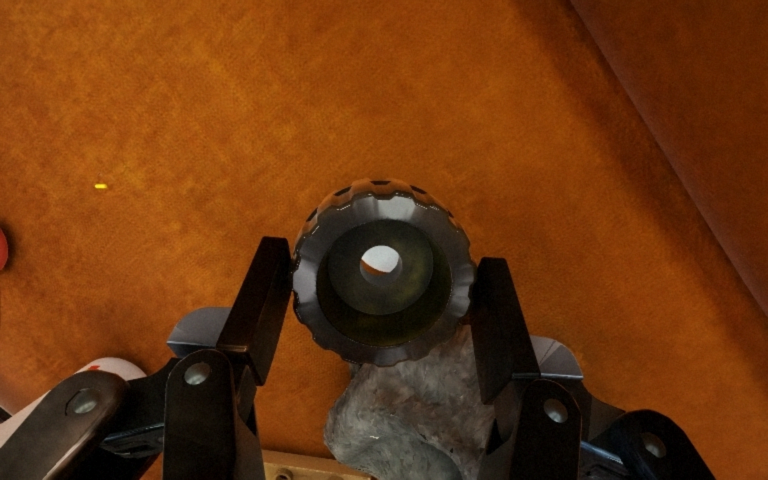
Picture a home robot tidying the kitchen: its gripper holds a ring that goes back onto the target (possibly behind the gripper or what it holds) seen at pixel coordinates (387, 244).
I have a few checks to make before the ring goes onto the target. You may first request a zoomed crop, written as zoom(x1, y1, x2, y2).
zoom(250, 170, 470, 390)
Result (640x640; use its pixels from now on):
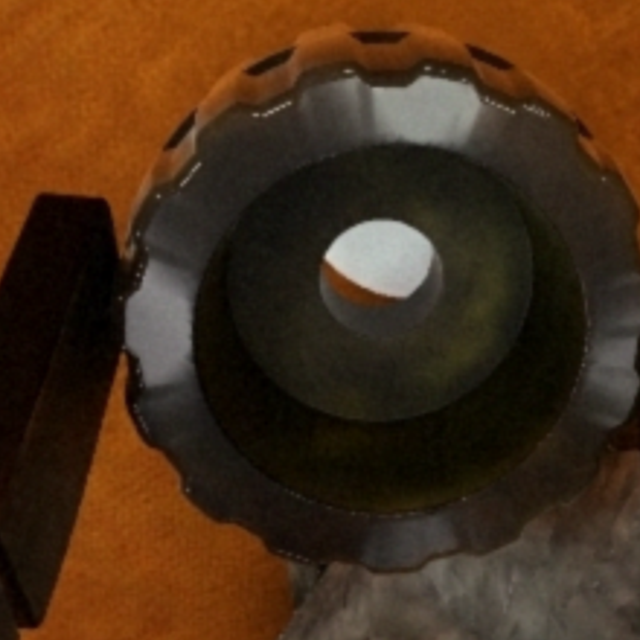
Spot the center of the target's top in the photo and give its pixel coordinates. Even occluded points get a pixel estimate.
(400, 218)
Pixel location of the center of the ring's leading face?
(375, 250)
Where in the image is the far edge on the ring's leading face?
(311, 449)
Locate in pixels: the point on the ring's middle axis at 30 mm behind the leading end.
(391, 333)
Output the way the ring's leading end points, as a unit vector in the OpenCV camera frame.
[-0.07, -0.24, 0.97]
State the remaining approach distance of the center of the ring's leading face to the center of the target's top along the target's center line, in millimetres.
7.9 mm
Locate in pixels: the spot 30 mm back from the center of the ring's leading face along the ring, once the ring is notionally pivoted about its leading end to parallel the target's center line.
(339, 349)
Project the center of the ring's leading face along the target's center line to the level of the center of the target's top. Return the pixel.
(382, 231)
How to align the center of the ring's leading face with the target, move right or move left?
right
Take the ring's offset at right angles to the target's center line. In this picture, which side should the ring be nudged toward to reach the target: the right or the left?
It should be nudged toward the right.
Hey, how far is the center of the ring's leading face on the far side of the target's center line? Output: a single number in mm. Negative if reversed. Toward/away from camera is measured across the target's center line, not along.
2.9
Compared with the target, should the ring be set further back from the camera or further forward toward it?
Further forward
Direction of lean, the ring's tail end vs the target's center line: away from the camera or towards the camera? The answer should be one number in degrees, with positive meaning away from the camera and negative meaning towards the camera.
-7
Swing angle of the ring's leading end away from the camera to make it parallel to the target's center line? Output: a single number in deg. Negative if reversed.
-7
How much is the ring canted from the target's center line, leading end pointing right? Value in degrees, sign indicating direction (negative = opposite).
-9
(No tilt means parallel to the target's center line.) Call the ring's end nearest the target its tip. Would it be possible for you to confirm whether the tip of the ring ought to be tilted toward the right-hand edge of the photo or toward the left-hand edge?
It ought to be tilted toward the right-hand edge.
